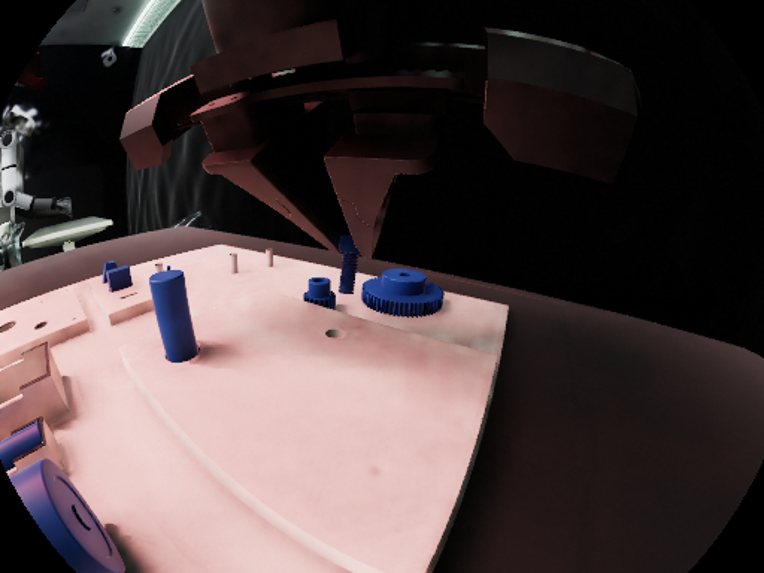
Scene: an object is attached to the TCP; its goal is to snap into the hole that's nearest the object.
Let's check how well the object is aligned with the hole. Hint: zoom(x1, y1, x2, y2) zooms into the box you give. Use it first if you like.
zoom(250, 200, 400, 350)
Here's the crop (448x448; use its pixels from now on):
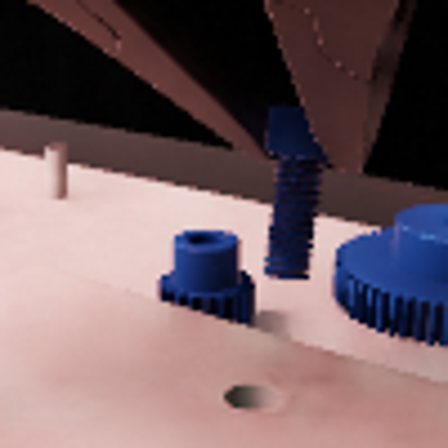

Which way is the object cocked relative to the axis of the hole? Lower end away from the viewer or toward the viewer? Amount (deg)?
toward, 12°

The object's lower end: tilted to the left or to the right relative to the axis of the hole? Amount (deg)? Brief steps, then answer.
Lower end at [285, 276]
20 mm back along its center line: [301, 157]
If it were straight, that would be at [289, 159]
The difference has a component of 13.0 px to the right
At about 6.21 px/mm, that's 13.0 / 6.21 = 2.1 mm
Its top leans asin(2.1 / 20) = 6° that way, so its lower end points to the left
Answer: left, 6°

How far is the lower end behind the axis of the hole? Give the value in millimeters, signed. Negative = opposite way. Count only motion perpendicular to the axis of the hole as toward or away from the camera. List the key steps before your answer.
Lower end at [285, 276], hole at [252, 396]
Gap along the axis ≈ 16.5 mm
Pushed straight in, it lands at [283, 365]
Its miss has a component of 31.6 px away from the viewer
Scale that way ≈ 2.75 px/mm
Offset = 31.6 / 2.75 = 11.5 mm
Answer: 11.5

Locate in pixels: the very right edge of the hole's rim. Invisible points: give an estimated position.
[280, 396]

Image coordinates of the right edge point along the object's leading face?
[310, 279]

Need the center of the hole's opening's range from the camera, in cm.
14.0 cm

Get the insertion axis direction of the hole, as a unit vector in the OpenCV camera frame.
[-0.07, 0.94, 0.33]

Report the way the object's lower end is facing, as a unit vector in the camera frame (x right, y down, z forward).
[-0.14, 0.98, 0.10]

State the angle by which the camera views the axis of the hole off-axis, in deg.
61°
